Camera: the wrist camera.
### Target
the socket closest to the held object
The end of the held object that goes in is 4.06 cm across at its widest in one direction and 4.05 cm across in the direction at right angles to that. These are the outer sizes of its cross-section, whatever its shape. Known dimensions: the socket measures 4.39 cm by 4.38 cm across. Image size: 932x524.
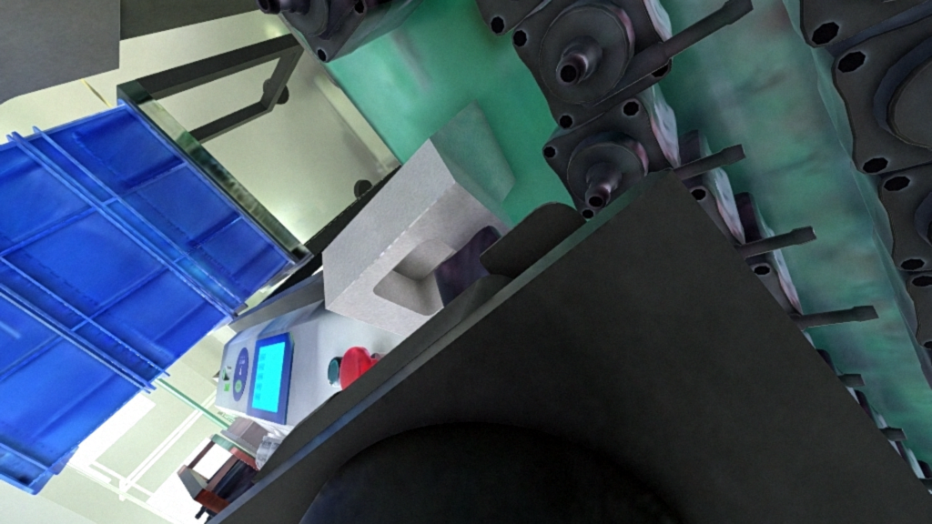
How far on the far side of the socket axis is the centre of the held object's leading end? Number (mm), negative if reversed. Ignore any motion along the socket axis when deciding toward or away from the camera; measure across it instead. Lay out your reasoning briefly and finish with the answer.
Leading end at (480, 263), socket at (429, 280)
Gap along the axis ≈ 6.2 mm
Pushed straight in, it lands at (476, 255)
Its miss has a component of 3.8 px toward the camera
Scale that way ≈ 1.32 px/mm
Offset = 3.8 / 1.32 = 2.9 mm
Final answer: -2.9

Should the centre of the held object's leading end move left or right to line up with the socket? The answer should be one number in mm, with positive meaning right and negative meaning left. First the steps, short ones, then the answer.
Leading end at (480, 263), socket at (429, 280)
Gap along the axis ≈ 6.2 mm
Pushed straight in, it lands at (476, 255)
Its miss has a component of 53.3 px right
Scale that way ≈ 1.93 px/mm
Offset = 53.3 / 1.93 = 27.6 mm
Final answer: -27.6

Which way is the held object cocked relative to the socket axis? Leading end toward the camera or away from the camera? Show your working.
Leading end at (480, 263)
10 mm back along its center line: (488, 277)
If it were straight, that would be at (488, 276)
The difference has a component of 0.6 px away from the camera
At about 1.32 px/mm, that's 0.6 / 1.32 = 0.5 mm
Its rear end leans asin(0.5 / 10) = 3° that way, so its leading end points toward the camera
Final answer: toward
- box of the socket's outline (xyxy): [368, 233, 484, 318]
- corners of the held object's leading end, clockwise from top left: (429, 272), (488, 221), (527, 254), (474, 297)
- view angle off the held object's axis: 51°
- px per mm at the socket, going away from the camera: 1.3
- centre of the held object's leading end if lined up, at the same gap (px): (432, 289)
